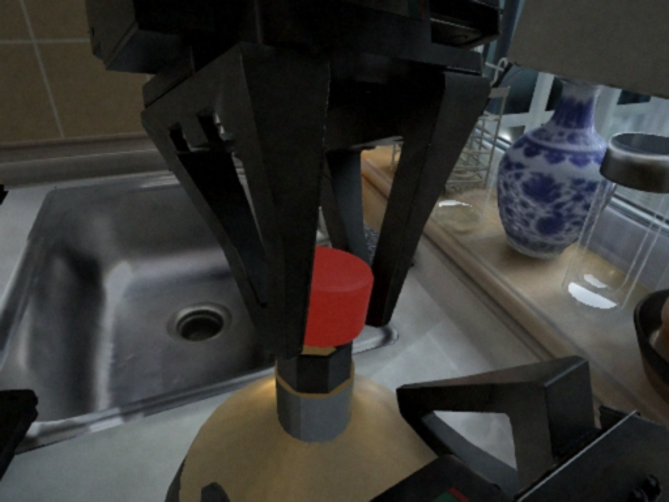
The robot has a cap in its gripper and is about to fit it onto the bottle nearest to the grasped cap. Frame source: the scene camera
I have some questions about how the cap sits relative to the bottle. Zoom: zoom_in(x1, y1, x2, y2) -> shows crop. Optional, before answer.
zoom_in(250, 230, 410, 390)
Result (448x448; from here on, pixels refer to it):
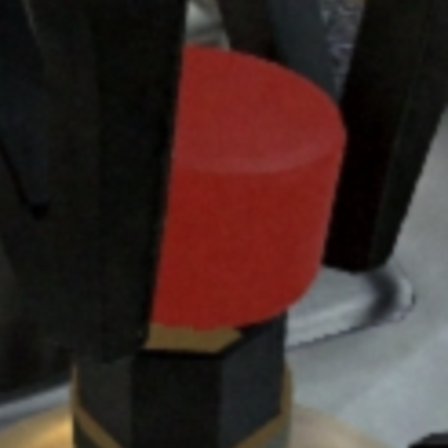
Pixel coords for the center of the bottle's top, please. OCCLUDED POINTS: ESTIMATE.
(182, 281)
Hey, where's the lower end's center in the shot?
(183, 251)
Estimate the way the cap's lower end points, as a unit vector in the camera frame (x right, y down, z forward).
[-0.14, 0.90, 0.40]
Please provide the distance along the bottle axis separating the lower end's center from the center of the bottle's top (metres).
0.005 m
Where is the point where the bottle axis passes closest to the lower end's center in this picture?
(182, 252)
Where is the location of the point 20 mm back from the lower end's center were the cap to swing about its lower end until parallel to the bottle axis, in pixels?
(183, 109)
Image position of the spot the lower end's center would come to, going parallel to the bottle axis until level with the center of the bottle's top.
(183, 281)
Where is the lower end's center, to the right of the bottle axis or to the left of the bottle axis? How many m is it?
0.000 m
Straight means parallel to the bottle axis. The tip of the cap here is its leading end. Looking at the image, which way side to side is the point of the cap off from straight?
Left
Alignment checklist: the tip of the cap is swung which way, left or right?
left
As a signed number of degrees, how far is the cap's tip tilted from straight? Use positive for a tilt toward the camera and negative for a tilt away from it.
+8.0°
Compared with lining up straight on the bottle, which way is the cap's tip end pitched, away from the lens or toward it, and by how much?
Toward the lens, 8.0°
